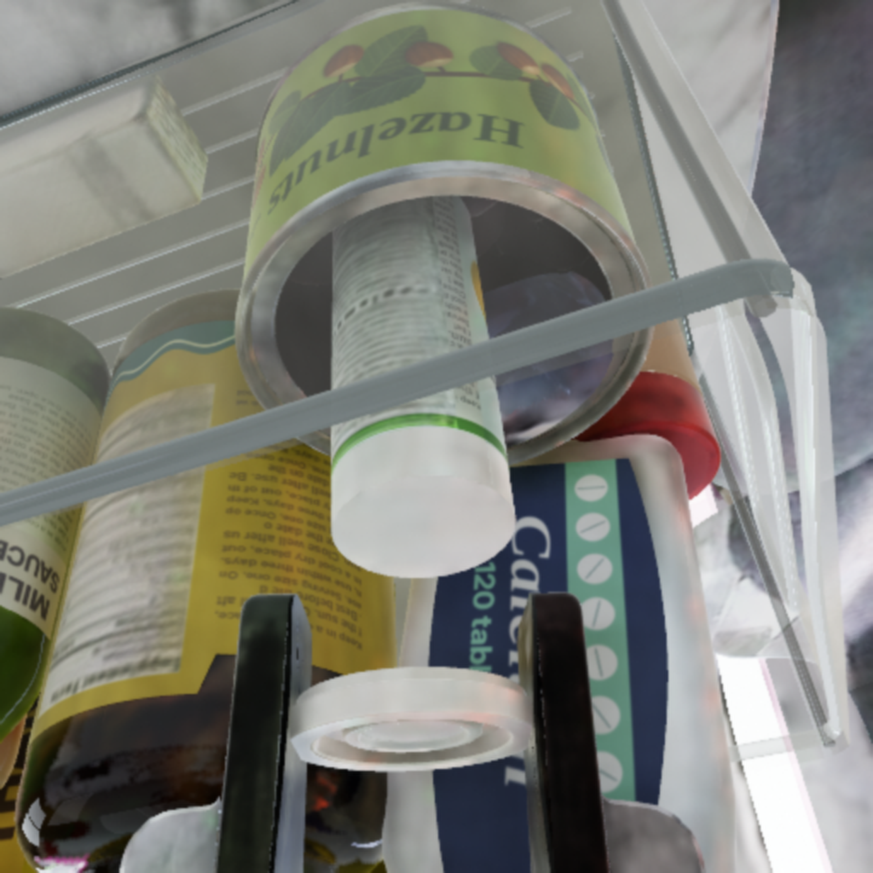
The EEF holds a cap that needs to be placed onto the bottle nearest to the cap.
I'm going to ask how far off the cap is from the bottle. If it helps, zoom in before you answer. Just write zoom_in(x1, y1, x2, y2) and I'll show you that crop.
zoom_in(120, 420, 570, 870)
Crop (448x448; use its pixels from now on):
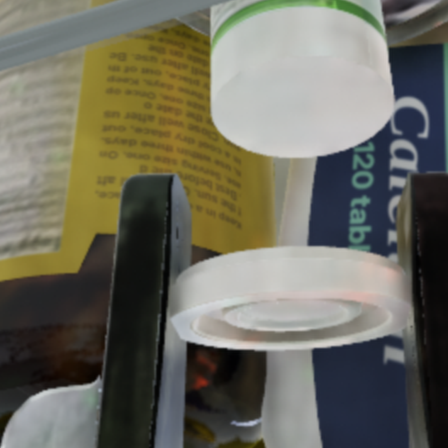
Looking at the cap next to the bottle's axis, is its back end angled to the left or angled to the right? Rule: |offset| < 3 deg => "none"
none
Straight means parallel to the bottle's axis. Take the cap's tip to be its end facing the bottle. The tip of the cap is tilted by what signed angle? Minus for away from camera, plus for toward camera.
+8°
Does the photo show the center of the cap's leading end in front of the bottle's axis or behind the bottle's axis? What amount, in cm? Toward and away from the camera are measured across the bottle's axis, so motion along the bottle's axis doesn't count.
In front, 0.07 cm
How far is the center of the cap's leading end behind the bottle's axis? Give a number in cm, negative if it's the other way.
-0.07
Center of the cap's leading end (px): [291, 280]
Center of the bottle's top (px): [303, 111]
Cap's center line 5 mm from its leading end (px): [292, 317]
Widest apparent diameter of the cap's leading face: 230 px
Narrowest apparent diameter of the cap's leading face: 64 px
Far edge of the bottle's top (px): [305, 159]
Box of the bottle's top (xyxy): [211, 55, 395, 159]
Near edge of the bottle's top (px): [301, 55]
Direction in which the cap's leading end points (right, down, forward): [-0.04, -0.85, 0.52]
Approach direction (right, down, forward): [-0.06, -0.77, 0.64]
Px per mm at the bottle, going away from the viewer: 3.5
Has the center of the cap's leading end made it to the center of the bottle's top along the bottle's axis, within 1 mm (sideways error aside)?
No
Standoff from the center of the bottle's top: 2.81 cm
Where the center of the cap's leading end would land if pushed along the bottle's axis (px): [282, 110]
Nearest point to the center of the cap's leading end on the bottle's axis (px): [314, 281]
